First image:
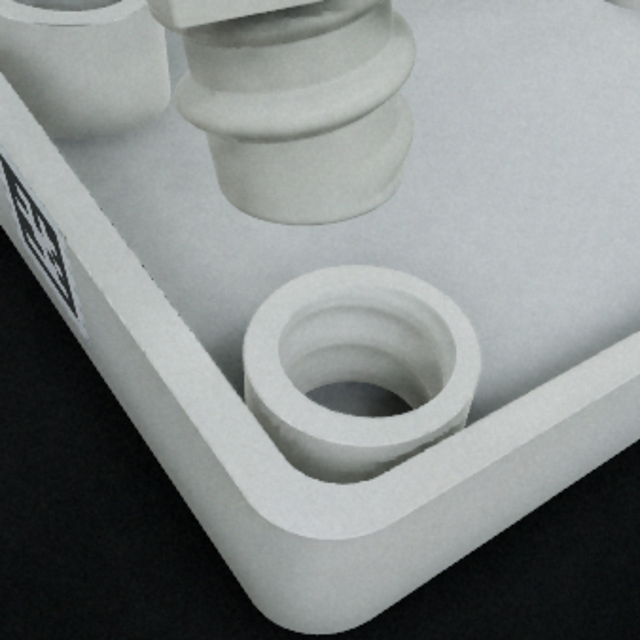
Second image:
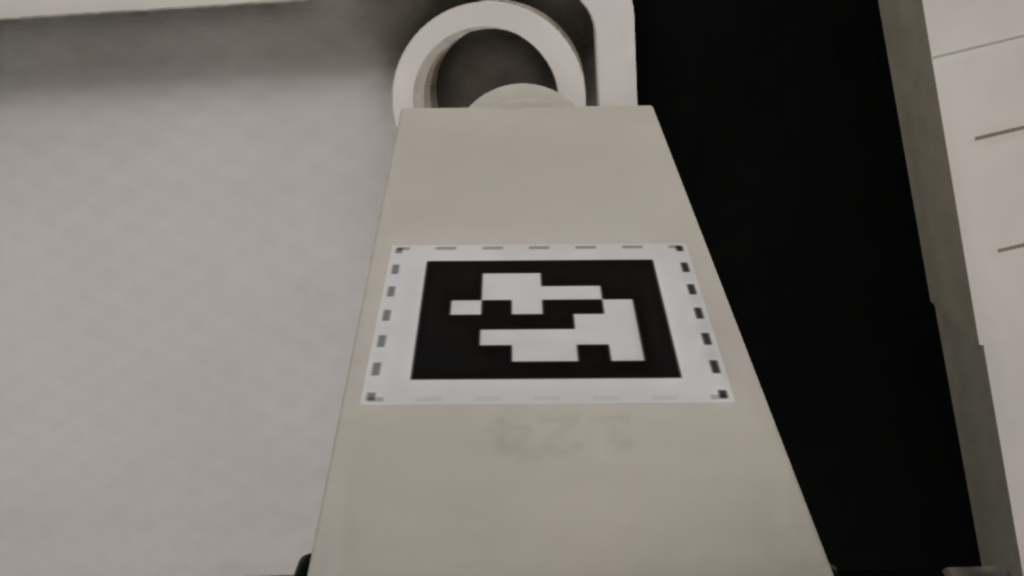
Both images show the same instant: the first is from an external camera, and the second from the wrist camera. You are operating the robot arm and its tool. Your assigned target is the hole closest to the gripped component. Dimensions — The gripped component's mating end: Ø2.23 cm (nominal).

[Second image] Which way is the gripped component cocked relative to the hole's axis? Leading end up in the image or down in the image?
up
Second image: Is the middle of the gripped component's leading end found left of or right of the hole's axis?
right
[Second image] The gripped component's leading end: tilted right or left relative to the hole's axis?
left
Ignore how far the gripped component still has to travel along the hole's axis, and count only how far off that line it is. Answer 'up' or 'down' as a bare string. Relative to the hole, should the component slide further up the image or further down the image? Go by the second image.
up
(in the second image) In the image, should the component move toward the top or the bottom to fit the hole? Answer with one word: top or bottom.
top
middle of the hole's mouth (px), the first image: (370, 347)
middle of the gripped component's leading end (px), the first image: (315, 179)
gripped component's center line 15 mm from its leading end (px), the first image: (294, 52)
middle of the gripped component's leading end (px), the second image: (522, 148)
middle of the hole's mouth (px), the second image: (485, 101)
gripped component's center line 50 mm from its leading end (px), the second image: (534, 314)
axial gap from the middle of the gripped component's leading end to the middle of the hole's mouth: 30.5 mm
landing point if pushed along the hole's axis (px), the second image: (530, 124)
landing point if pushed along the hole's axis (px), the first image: (307, 345)
